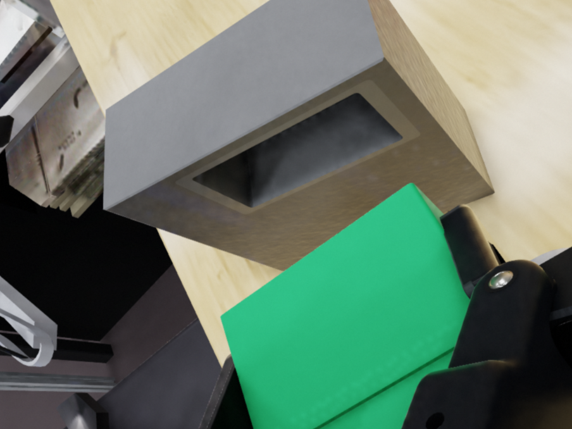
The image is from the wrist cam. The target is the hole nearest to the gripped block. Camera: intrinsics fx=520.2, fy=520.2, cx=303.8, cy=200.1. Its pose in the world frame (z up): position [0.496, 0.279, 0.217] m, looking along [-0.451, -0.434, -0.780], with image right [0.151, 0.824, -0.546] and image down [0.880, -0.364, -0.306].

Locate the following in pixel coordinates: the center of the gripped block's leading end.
(337, 268)
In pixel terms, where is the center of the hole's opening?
(296, 158)
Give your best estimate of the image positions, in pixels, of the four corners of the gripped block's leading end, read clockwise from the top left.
(217, 317), (411, 180), (452, 222), (282, 334)
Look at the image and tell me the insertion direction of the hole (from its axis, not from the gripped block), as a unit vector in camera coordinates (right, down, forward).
[-0.15, -0.88, 0.45]
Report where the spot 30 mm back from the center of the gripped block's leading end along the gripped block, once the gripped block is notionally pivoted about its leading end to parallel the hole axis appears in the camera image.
(359, 381)
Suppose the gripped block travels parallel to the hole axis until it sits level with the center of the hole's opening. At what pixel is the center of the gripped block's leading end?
(312, 137)
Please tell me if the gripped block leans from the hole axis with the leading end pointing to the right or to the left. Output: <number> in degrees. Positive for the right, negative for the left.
-13
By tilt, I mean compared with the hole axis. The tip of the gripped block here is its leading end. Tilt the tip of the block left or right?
Right
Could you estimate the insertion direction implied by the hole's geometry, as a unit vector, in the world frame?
[-1.00, 0.00, 0.00]
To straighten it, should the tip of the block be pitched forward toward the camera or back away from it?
The tip should be pitched forward toward the camera.
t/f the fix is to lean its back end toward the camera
false
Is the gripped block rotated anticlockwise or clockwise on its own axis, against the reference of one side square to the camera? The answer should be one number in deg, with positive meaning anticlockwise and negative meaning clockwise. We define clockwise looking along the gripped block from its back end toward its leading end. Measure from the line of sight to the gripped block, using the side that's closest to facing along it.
19
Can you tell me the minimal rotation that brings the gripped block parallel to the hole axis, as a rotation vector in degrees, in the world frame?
[0, 2, -15]
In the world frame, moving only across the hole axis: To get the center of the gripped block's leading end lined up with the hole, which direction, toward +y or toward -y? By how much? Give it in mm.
-y, 10.6 mm
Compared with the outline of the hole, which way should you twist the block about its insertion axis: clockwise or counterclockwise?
Twist it counterclockwise.
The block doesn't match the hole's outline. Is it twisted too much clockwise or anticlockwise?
clockwise
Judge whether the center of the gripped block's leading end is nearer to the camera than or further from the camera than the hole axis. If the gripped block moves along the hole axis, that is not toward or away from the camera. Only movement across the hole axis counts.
nearer
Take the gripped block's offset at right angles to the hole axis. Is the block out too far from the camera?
No
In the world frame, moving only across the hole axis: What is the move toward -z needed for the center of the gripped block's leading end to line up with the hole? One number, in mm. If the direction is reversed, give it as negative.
6.4
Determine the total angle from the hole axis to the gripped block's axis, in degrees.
16°
